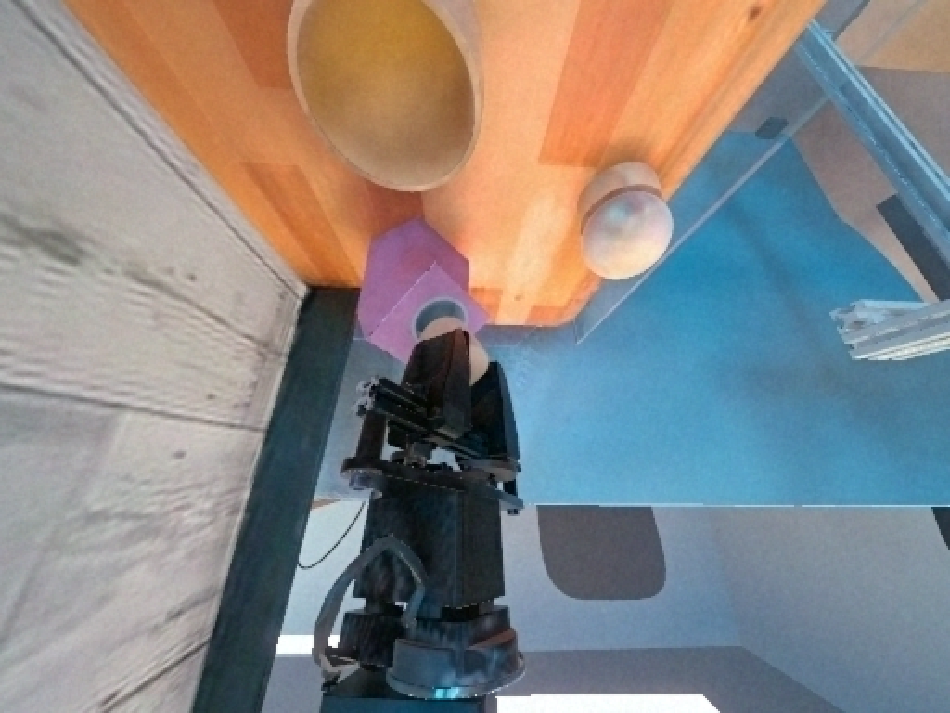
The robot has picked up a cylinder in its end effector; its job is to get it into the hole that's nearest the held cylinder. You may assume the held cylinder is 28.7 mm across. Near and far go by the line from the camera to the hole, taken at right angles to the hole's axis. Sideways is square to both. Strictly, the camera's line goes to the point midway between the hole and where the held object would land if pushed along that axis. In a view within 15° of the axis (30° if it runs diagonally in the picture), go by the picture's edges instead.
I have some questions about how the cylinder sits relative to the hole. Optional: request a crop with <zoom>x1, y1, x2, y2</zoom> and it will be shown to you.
<zoom>320, 200, 510, 390</zoom>
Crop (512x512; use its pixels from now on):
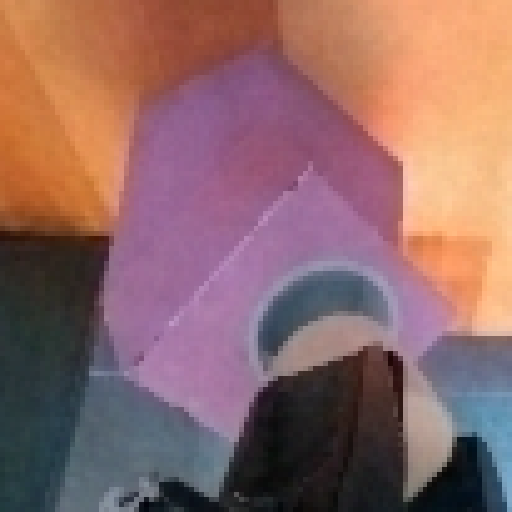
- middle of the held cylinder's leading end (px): (335, 375)
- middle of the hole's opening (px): (326, 335)
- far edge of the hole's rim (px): (357, 381)
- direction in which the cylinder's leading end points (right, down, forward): [-0.41, -0.56, 0.72]
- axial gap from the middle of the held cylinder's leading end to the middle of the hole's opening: 5.0 mm
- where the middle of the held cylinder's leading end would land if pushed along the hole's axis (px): (327, 363)

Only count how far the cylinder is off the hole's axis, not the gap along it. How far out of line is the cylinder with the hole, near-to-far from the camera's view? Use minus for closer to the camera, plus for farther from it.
+6.1 mm

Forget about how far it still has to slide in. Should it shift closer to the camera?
Yes

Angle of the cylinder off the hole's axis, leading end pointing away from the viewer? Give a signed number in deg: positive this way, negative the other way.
-1
